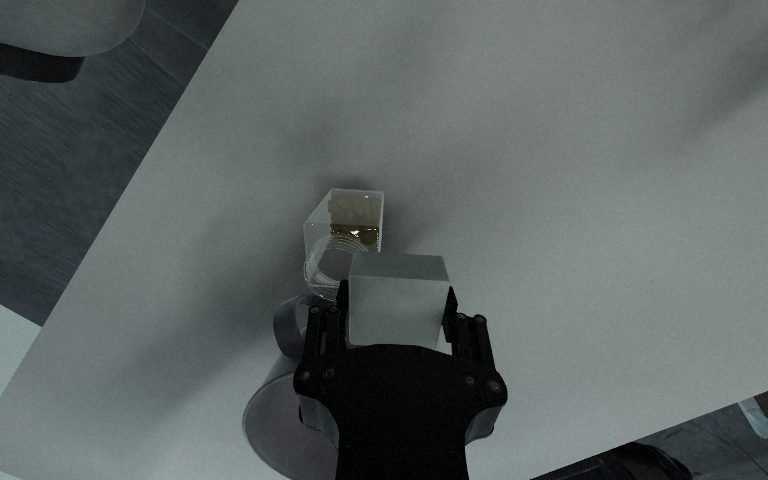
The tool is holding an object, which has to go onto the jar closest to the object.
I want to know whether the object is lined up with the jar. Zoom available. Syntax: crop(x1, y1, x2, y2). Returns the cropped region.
crop(230, 120, 540, 430)
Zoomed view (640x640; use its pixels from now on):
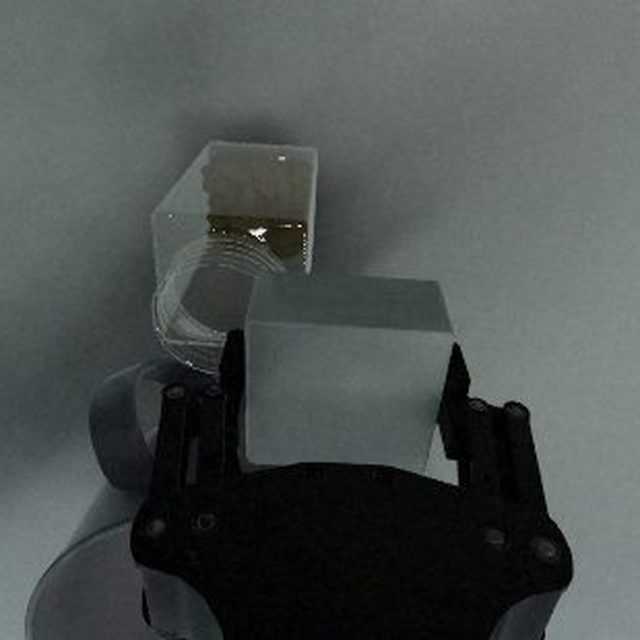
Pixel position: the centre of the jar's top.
(218, 321)
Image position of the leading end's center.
(342, 347)
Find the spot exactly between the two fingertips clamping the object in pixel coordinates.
(342, 363)
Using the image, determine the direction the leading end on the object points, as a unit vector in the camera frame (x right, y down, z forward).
[0.03, -0.49, 0.87]
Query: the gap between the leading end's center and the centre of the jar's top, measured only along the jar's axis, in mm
4.4 mm
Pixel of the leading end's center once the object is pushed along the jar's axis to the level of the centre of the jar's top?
(342, 339)
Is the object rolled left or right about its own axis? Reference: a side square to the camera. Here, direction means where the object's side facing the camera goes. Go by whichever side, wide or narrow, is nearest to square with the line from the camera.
right
